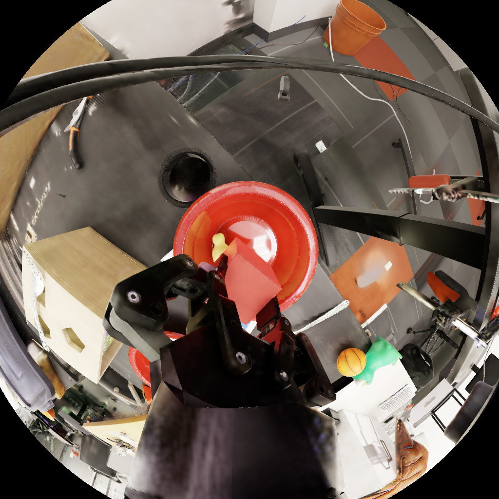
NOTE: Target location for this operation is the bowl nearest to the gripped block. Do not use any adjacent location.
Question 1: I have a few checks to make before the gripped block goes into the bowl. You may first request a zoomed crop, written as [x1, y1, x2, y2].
[130, 80, 380, 330]
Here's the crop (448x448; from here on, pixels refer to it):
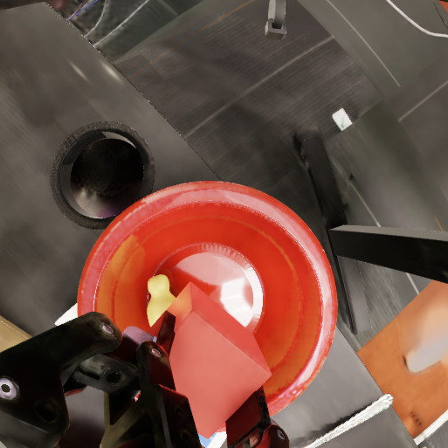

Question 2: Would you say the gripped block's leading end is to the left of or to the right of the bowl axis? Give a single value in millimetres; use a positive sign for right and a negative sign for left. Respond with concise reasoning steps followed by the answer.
Leading end at x=196, y=338, bowl at x=208, y=322
Gap along the axis ≈ 26.3 mm
Pushed straight in, it lands at x=195, y=324
Its miss has a component of 13.3 px left
Scale that way ≈ 1.56 px/mm
Offset = 13.3 / 1.56 = 8.5 mm
Final answer: -8.5

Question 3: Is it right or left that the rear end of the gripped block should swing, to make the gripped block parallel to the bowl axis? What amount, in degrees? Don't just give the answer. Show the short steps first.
Leading end at x=196, y=338
30 mm back along its center line: x=197, y=363
If it were straight, that would be at x=197, y=359
The difference has a component of 0.6 px left
At about 2.04 px/mm, that's 0.6 / 2.04 = 0.3 mm
Its rear end leans asin(0.3 / 30) = 1° that way, so its leading end points right
Final answer: Right, 1°

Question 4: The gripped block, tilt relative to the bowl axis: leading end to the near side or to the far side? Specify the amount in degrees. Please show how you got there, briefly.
If it were straight, the gripped block would be seen about 20° from end-on
It's seen about 24° from end-on
Its rear end leans 24 - 20 = 4° to the far side, so its leading end points to the near side
Final answer: Near side, 4°
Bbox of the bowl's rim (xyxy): [96, 205, 318, 420]
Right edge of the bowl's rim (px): x=319, y=308
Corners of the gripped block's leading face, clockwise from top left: x=190, y=280, x=256, y=336, x=202, y=389, x=137, y=340
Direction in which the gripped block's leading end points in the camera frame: [-0.07, -0.32, 0.95]
